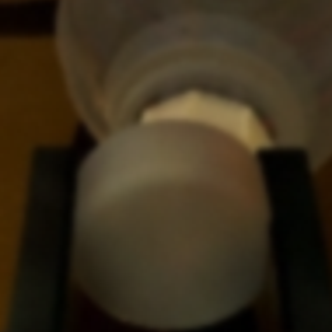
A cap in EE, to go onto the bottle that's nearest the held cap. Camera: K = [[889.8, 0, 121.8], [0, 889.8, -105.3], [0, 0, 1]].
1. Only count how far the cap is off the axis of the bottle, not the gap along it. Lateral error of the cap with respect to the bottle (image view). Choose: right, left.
Left

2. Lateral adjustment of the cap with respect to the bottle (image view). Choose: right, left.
Right

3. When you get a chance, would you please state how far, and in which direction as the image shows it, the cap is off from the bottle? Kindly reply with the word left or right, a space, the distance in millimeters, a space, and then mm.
left 3.6 mm

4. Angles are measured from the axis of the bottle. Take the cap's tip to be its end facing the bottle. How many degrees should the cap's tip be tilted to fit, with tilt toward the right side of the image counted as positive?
8°

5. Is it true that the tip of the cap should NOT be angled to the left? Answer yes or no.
yes
